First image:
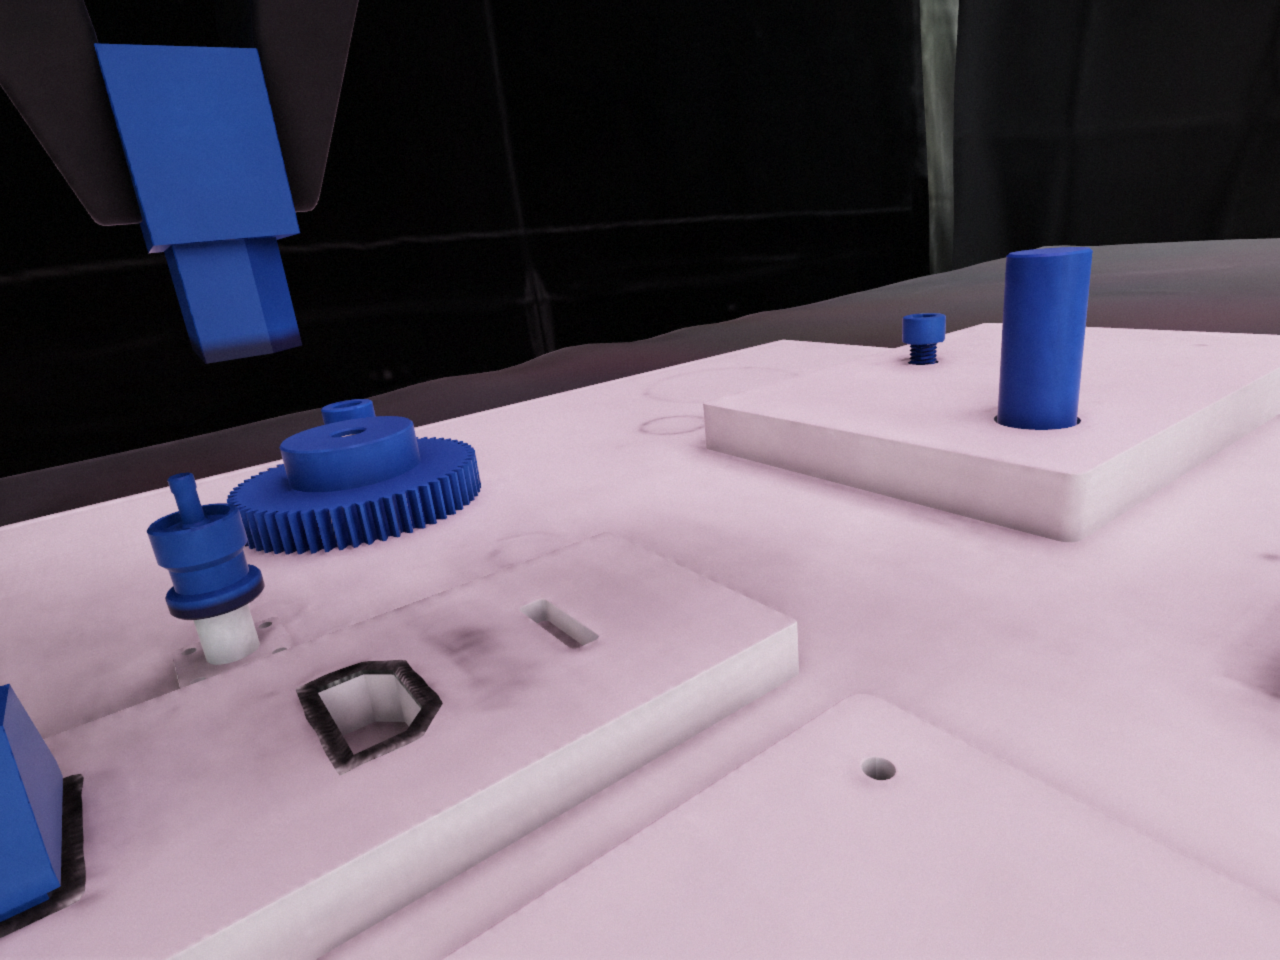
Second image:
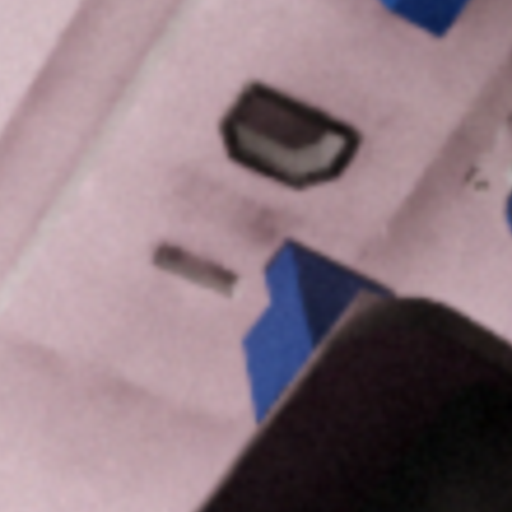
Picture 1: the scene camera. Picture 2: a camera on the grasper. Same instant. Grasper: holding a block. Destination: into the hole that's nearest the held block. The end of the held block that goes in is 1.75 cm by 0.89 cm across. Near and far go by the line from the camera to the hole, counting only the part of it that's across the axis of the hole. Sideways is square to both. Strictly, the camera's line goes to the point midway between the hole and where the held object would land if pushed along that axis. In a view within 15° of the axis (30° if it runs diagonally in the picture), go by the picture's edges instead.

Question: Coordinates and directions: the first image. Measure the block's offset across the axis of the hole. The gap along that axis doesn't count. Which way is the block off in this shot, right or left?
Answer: It's off to the left.

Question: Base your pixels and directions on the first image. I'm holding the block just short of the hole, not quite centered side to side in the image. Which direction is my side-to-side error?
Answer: Leftward.

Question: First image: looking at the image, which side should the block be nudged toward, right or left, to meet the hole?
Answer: right

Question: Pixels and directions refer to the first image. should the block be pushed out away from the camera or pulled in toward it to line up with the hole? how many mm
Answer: pushed out away from the camera, 5 mm
